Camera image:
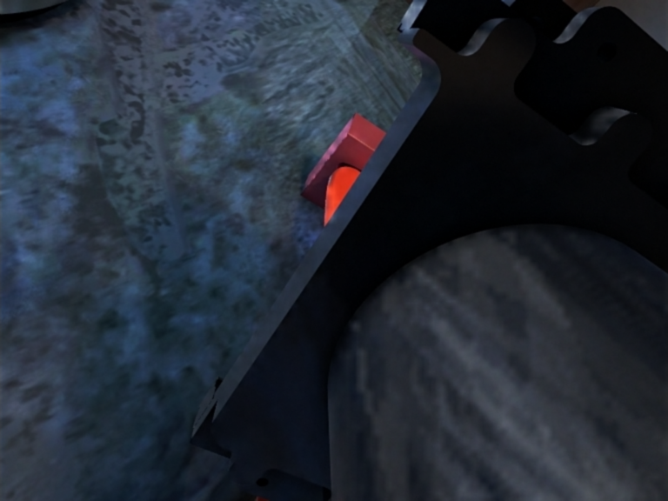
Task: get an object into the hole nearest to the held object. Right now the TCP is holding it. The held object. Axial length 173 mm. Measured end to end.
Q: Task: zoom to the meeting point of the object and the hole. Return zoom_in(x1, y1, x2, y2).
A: zoom_in(310, 110, 410, 210)
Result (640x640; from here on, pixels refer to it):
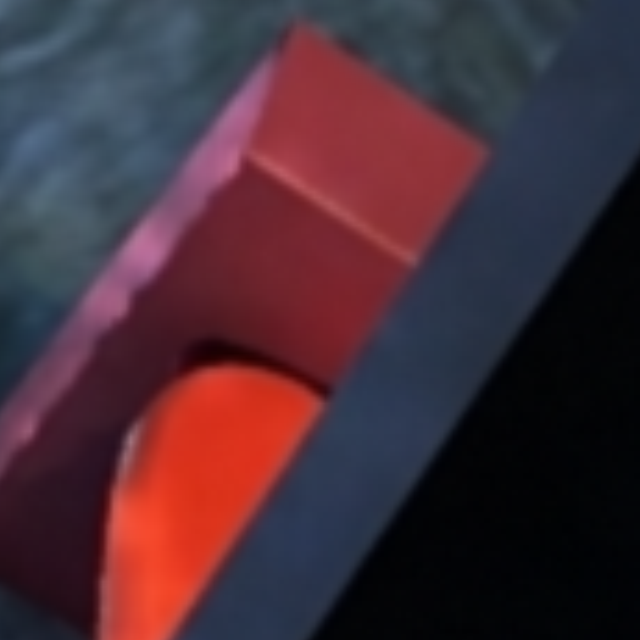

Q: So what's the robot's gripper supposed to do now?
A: Swing the object's rear end 5.2° left and 2.0° farther from the camera, pivoting on its leading end. Move the object 2.2 mm right and 1.8 mm farther from the camera. Then push it straight in.

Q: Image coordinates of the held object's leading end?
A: [283, 405]

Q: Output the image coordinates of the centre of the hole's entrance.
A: [307, 421]

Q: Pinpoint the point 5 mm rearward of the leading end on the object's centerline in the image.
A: [277, 445]

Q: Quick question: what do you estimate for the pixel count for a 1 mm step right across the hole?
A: 12.5

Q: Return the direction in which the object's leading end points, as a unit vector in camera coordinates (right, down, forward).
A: [0.14, -0.73, 0.67]

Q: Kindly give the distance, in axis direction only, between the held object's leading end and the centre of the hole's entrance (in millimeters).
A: 1.2 mm

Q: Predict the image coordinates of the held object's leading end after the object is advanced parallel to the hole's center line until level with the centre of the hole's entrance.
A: [287, 396]

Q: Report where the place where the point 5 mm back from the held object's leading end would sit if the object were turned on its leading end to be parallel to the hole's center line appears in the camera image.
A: [270, 445]

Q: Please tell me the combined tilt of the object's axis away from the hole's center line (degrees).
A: 5.6°
